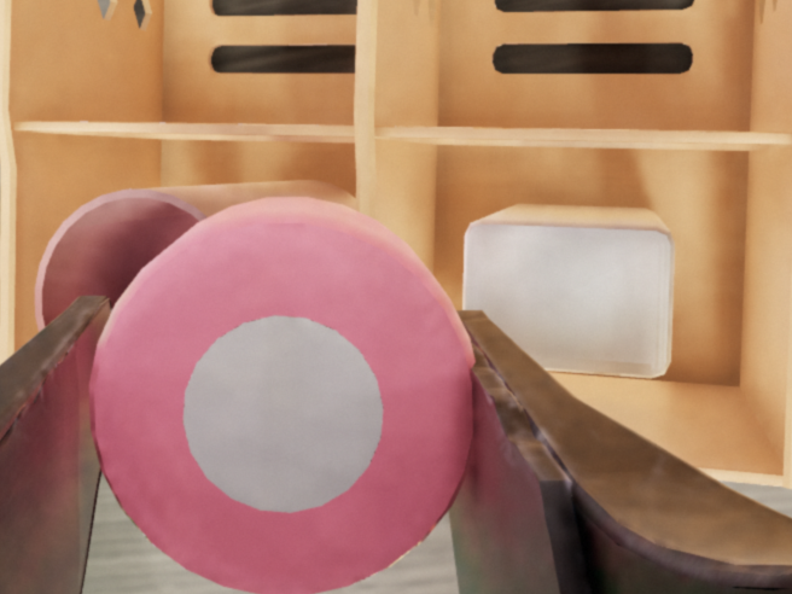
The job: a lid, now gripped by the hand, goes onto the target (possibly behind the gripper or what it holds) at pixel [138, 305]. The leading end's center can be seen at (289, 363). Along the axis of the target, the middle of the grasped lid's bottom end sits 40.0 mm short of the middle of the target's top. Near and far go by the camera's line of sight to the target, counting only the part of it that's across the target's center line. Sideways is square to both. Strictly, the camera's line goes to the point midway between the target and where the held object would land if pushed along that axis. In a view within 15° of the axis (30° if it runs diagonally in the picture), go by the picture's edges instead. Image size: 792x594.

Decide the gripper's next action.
Tilt the lid's back end 7.9° toward the top of the picture and 13.0° to the far side, pivoting on its leading end. Move the lid 17 mm toward the top of the picture and 36 mm to the far side. Then guide it straight on.
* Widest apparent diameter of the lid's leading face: 336 px
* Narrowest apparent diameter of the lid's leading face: 328 px
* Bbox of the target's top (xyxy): [35, 189, 247, 420]
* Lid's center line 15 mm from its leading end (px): (285, 391)
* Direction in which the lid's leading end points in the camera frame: [0.02, -0.07, 1.00]
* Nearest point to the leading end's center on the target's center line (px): (20, 340)
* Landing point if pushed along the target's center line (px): (358, 321)
